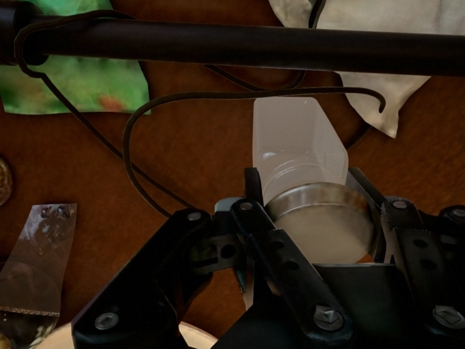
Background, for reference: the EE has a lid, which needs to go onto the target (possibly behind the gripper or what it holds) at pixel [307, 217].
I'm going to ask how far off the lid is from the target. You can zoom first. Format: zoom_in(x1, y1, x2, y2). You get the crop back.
zoom_in(220, 110, 420, 310)
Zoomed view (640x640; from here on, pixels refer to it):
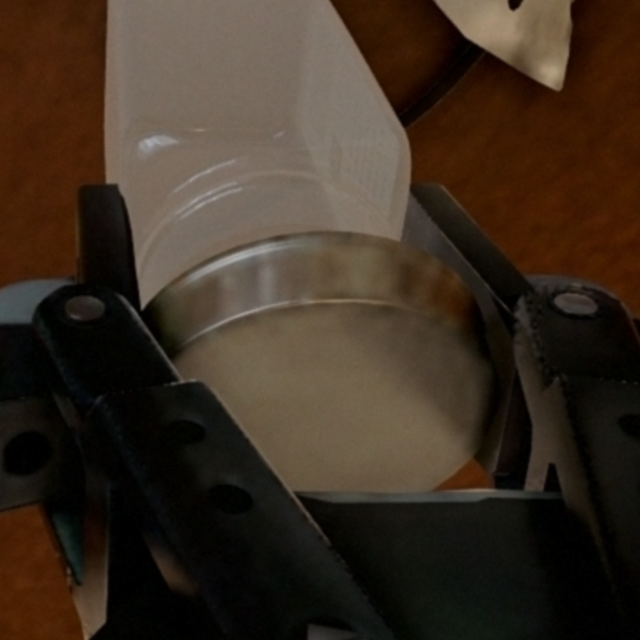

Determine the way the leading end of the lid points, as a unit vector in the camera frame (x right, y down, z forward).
[0.01, -0.66, 0.75]

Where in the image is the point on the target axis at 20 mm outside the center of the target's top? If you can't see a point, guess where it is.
[309, 446]

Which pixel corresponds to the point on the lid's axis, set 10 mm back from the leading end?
[311, 422]

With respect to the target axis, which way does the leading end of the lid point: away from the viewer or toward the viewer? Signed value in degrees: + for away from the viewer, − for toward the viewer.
-11.2

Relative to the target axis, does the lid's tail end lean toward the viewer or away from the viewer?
Away

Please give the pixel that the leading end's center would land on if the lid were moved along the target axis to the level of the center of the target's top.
[289, 330]

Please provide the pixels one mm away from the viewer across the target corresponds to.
6.1

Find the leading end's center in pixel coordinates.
[298, 359]

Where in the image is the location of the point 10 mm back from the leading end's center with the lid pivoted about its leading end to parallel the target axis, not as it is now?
[314, 410]

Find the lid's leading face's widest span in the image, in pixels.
363

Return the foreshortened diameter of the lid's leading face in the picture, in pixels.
233

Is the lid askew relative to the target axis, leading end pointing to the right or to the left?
Right

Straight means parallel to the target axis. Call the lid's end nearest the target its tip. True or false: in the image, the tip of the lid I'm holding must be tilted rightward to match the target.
False

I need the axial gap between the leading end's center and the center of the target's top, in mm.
6.2

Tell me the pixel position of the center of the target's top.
[279, 343]

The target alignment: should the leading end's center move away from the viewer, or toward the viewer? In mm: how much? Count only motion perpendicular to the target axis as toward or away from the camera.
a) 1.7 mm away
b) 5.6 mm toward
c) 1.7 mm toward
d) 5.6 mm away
a

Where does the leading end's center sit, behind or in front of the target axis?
In front

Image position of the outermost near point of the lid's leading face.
[258, 235]

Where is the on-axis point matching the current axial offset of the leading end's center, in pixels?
[287, 372]
